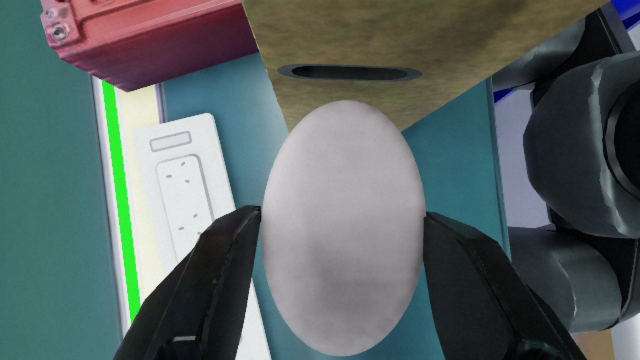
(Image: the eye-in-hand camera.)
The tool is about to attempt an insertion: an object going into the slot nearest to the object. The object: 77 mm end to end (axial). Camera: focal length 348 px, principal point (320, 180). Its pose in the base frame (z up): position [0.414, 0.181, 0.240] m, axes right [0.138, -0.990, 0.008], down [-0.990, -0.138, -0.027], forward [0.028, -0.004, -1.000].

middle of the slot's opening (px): (349, 73)
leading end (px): (348, 100)
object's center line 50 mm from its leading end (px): (342, 260)
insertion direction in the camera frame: [0.03, -1.00, 0.03]
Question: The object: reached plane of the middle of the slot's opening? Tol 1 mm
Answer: no
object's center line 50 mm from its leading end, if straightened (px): (344, 258)
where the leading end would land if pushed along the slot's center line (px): (349, 73)
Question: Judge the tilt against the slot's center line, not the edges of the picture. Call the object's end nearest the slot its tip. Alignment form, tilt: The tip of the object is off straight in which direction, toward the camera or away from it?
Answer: The tip is off straight by 7° away from the camera.
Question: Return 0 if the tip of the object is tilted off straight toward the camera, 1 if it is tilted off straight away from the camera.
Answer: 1
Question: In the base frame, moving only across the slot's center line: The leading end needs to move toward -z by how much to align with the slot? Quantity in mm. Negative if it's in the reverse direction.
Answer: 0.3
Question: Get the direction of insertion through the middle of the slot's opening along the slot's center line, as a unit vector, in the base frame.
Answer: [0.99, 0.11, 0.00]
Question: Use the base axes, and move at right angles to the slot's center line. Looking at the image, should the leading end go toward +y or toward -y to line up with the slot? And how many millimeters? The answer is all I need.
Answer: 0.0 mm
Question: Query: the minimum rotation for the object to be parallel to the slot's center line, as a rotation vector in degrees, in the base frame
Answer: [1, -6, 1]
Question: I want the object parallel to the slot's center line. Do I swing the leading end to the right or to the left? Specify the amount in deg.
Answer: left, 1°
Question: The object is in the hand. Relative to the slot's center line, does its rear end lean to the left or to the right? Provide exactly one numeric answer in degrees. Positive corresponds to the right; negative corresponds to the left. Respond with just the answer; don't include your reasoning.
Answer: -1
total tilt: 7°
